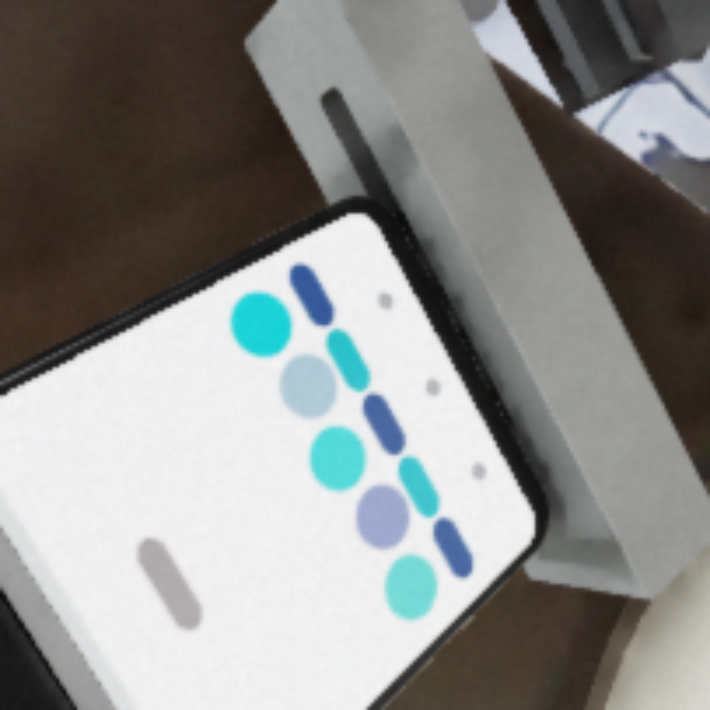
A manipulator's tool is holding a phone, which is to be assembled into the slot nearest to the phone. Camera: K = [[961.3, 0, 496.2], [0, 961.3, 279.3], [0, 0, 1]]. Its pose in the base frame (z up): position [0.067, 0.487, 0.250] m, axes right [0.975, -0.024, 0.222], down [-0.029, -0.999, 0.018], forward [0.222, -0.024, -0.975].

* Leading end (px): (463, 360)
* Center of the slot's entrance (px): (419, 268)
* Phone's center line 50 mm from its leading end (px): (265, 506)
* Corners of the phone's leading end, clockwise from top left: (368, 211), (390, 199), (556, 506), (530, 508)
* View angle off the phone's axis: 53.4°
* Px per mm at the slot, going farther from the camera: 2.4
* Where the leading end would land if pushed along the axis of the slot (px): (476, 351)
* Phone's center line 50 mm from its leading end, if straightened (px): (246, 503)
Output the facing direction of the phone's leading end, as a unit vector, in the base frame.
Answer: [0.76, 0.39, -0.51]
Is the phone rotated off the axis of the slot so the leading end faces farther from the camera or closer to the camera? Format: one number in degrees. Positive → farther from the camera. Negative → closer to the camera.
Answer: 8.4
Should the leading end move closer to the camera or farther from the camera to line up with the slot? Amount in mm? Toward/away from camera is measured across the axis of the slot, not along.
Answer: Farther, 1.9 mm
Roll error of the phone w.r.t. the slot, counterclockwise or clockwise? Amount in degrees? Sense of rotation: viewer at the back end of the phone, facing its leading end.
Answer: Clockwise, 0.3°
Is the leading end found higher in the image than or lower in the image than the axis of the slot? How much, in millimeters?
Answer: Lower, 20.2 mm
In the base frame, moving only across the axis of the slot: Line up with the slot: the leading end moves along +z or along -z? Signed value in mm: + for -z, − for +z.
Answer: 4.4
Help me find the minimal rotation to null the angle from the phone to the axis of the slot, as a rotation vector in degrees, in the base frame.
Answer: [4, -8, -1]
